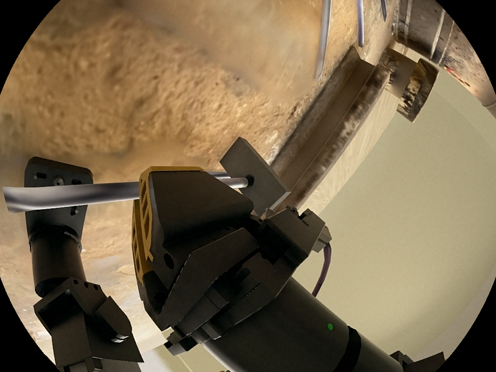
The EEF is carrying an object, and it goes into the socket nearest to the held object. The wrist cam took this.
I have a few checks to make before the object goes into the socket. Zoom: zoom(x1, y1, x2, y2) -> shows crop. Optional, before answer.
zoom(190, 130, 290, 230)
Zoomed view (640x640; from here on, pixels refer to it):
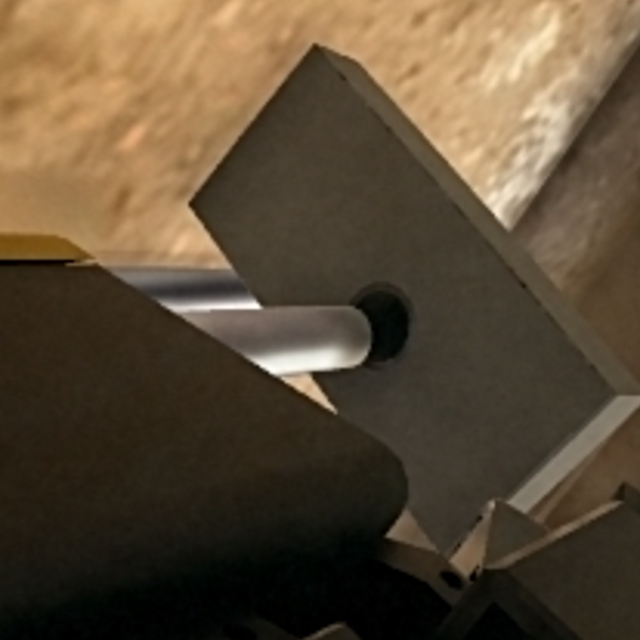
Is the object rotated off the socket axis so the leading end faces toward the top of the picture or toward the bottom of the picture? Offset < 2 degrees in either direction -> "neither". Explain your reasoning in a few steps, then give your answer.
Leading end at [345, 336]
20 mm back along its center line: [281, 340]
If it were straight, that would be at [277, 330]
The difference has a component of 9.8 px toward the bottom of the picture
At about 5.94 px/mm, that's 9.8 / 5.94 = 1.6 mm
Its tail end leans asin(1.6 / 20) = 5° that way, so its leading end points toward the top of the picture
Final answer: up
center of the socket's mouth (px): [379, 326]
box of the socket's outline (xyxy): [349, 290, 409, 362]
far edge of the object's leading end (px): [319, 333]
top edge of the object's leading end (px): [347, 305]
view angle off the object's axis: 33 degrees
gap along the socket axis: 10.4 mm
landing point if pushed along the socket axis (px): [376, 339]
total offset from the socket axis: 2.5 mm
